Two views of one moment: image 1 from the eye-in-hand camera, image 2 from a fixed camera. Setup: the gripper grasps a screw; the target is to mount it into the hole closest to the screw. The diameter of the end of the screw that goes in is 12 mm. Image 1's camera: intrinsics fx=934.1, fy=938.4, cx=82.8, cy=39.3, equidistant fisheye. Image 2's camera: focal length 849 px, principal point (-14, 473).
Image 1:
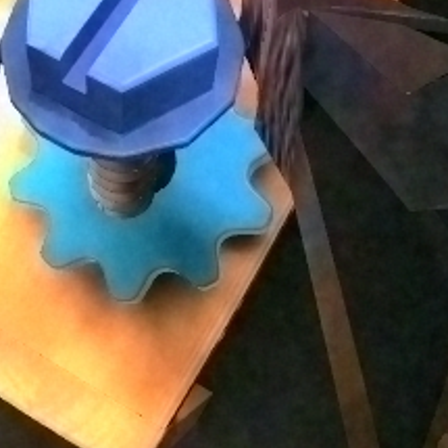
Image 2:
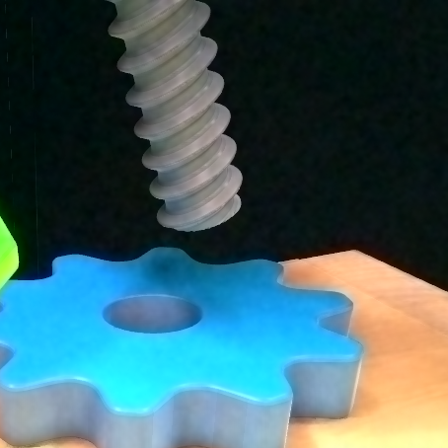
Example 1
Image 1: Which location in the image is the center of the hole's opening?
(142, 162)
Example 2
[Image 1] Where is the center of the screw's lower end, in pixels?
(124, 192)
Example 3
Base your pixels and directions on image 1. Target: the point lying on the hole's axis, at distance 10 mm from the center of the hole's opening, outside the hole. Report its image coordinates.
(134, 152)
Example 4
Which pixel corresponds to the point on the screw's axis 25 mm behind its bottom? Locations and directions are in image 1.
(125, 127)
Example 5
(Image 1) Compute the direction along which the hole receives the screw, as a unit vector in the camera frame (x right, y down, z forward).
[0.20, 0.31, 0.93]
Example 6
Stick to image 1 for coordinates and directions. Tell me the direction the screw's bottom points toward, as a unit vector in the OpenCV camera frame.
[0.03, 0.55, 0.83]
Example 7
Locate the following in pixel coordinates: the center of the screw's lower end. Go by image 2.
(199, 216)
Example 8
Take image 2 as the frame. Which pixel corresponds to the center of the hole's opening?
(151, 312)
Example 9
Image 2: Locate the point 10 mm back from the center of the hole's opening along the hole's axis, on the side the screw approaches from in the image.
(155, 239)
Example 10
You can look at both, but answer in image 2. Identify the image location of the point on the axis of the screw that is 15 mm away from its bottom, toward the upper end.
(174, 104)
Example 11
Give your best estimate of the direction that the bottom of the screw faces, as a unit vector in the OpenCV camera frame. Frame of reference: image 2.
[0.35, 0.73, 0.58]
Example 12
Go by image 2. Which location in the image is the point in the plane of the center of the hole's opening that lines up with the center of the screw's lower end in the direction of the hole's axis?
(193, 297)
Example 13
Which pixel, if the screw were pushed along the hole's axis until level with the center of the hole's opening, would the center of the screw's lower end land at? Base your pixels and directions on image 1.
(133, 201)
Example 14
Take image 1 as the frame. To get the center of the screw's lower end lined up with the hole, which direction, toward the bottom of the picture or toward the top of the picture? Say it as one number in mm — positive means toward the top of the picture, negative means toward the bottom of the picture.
7.7
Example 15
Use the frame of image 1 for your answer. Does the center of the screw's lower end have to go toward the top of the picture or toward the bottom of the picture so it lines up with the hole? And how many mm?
7.7 mm up
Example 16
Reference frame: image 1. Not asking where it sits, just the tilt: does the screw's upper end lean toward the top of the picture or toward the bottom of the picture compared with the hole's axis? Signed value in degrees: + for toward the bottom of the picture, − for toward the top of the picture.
-15
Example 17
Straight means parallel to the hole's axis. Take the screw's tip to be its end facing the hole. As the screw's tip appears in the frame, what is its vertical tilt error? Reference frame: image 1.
Tip tilted down
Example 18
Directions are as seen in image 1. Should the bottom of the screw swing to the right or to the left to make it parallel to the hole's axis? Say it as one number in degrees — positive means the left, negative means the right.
-9
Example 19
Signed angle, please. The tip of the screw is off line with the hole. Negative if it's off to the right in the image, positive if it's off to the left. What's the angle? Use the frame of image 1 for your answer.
9°
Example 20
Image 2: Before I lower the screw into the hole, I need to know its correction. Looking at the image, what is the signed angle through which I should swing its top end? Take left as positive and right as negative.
-16°
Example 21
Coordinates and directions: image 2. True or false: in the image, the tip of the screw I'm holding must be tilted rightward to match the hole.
False
